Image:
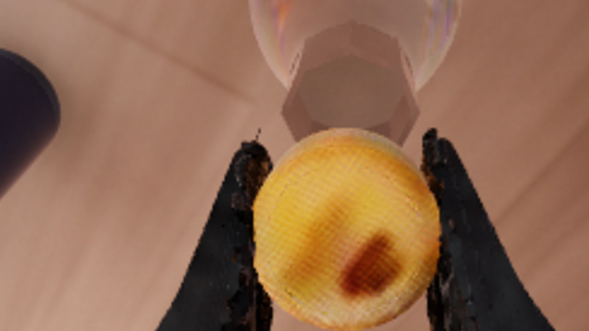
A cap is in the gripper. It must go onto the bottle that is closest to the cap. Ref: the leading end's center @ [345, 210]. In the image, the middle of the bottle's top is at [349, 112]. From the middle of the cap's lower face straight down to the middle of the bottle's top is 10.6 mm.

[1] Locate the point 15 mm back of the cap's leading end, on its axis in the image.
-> [344, 235]

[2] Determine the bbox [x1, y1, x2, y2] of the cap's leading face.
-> [262, 127, 430, 289]

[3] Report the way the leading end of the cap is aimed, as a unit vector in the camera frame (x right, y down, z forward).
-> [0.06, -0.22, 0.97]

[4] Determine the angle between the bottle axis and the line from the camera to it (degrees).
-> 26°

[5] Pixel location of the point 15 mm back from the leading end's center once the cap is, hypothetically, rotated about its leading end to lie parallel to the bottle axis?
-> [343, 261]

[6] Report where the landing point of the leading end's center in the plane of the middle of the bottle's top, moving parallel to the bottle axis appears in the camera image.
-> [347, 181]

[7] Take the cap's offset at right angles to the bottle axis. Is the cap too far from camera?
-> Yes

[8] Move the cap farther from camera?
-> No

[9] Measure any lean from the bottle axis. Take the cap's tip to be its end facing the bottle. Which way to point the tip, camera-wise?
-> Toward the camera.

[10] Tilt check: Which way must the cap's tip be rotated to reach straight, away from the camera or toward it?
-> The tip must be rotated 19° toward the camera.
